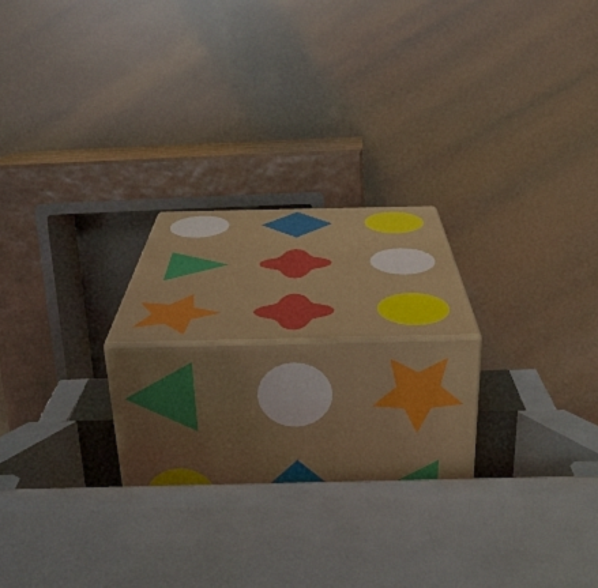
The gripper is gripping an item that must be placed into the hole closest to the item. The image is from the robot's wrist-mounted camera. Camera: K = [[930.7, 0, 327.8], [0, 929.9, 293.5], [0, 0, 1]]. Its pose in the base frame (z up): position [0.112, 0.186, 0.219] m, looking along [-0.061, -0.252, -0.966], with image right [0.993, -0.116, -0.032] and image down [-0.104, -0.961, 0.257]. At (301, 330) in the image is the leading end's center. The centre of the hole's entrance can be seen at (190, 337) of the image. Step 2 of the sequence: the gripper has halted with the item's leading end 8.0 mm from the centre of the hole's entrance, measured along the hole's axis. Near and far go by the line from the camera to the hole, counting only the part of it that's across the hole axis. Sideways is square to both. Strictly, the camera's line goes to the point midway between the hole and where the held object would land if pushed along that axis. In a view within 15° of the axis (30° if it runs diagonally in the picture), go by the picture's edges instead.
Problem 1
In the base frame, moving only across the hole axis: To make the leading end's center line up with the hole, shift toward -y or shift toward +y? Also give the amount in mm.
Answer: -y, 1.3 mm
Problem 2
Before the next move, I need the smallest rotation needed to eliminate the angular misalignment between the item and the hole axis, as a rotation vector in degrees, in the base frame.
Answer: [-11, -2, 0]
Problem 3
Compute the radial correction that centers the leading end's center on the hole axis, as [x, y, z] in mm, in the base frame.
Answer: [-25.0, -1.3, 0.0]
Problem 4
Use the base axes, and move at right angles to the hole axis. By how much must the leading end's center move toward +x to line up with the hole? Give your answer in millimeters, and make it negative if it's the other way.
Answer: -25.0
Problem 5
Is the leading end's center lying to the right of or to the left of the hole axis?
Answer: Right
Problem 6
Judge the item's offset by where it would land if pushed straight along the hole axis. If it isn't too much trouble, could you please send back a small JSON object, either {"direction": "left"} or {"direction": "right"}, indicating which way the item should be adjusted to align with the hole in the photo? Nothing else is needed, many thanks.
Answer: {"direction": "left"}
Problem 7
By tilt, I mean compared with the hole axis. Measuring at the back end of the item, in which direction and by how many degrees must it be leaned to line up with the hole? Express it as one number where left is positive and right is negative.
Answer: +6.6°
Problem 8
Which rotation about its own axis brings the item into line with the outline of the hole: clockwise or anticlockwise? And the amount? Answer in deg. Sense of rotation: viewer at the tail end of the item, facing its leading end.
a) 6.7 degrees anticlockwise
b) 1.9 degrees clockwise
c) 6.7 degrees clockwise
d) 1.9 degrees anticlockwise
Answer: d
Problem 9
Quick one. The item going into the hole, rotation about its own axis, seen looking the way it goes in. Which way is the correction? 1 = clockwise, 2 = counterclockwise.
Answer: 2
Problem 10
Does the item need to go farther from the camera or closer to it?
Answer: Farther from the camera, by 13.1 mm.
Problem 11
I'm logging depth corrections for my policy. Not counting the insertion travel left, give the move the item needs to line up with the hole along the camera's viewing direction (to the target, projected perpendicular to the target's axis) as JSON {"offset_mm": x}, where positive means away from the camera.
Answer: {"offset_mm": 13.1}
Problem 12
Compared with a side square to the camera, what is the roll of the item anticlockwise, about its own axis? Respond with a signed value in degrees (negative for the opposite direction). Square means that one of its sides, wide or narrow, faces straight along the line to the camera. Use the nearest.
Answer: 2.5
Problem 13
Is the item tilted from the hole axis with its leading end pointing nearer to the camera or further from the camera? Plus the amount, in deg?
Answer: Nearer, 8.8 degrees
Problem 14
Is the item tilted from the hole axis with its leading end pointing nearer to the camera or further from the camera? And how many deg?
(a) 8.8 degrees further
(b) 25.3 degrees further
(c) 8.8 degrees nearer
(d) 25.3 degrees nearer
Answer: c
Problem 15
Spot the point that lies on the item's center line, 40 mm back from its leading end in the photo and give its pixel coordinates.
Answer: (299, 442)
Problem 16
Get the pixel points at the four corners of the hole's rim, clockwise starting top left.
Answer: (46, 214), (312, 203), (325, 452), (77, 460)
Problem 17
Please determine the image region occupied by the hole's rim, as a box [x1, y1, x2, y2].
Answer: [46, 203, 325, 460]
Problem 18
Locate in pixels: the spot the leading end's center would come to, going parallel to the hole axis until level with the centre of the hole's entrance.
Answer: (303, 319)
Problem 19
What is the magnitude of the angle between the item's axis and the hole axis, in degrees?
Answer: 11.0 degrees
